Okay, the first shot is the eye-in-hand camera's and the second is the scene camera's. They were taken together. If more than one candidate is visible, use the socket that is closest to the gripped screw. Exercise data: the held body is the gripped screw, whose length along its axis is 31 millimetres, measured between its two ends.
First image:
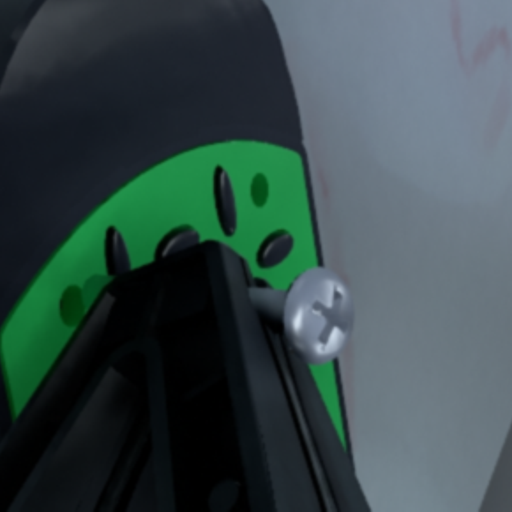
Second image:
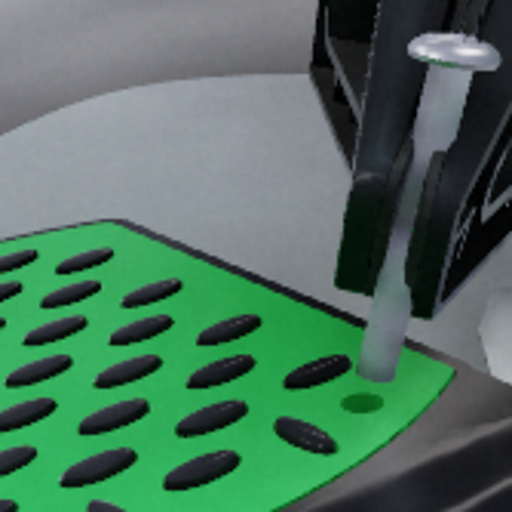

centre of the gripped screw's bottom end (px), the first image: (96, 293)
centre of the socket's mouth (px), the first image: (72, 306)
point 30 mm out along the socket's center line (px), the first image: (341, 328)
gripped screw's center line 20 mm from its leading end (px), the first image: (237, 307)
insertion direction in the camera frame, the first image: [-0.78, 0.02, 0.62]
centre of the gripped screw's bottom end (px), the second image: (374, 374)
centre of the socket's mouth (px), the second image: (362, 403)
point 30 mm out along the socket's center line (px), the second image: (357, 93)
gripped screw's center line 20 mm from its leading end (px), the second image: (426, 166)
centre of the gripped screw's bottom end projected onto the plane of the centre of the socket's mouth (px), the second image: (375, 408)
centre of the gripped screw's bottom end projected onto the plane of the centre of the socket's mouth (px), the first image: (68, 291)

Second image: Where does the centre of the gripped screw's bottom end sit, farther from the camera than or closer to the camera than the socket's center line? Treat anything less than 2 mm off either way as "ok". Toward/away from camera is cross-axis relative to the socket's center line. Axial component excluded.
ok

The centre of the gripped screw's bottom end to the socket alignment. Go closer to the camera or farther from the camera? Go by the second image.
farther

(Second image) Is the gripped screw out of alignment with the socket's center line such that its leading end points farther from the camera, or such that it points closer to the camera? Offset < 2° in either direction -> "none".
closer

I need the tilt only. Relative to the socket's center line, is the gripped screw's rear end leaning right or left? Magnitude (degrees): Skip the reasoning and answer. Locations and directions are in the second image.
13.6° right

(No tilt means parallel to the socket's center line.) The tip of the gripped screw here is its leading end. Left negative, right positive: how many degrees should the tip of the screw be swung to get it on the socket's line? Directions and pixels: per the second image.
13.6°
